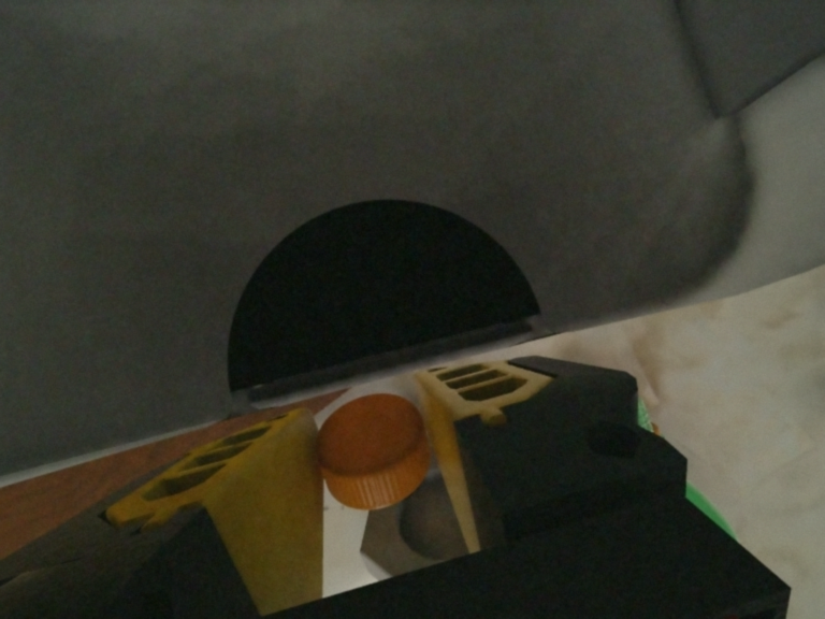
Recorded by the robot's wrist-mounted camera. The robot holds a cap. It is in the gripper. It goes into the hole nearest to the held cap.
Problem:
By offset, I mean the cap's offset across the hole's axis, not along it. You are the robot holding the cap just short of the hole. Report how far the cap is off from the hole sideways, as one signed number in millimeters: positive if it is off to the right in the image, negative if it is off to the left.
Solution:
-15.0 mm

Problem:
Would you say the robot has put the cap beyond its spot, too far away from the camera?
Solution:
No

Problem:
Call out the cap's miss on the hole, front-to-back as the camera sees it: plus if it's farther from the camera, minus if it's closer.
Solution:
-1.1 mm

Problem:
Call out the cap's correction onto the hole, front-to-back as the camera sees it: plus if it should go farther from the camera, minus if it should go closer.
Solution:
+1.1 mm

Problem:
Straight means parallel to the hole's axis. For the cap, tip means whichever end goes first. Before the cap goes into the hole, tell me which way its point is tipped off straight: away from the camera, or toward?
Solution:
Toward

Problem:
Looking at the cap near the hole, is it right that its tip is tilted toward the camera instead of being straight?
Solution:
Yes
